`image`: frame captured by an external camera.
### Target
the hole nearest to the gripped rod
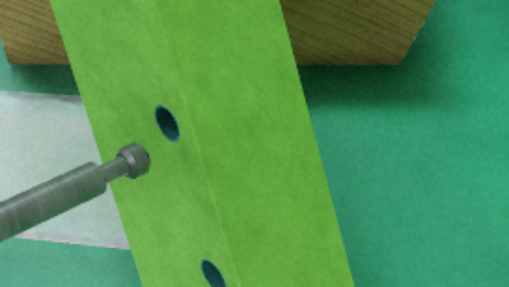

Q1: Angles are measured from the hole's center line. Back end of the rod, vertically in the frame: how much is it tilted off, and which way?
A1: 2°, up

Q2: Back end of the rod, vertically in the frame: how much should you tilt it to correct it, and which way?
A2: 2°, down

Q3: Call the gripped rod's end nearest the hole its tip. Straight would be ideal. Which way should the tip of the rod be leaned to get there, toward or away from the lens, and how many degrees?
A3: Toward the lens, 5°

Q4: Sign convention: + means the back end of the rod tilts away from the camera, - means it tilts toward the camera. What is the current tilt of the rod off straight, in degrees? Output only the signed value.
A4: -5

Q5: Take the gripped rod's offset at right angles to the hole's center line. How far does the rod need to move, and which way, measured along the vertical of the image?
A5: 3 mm toward the top
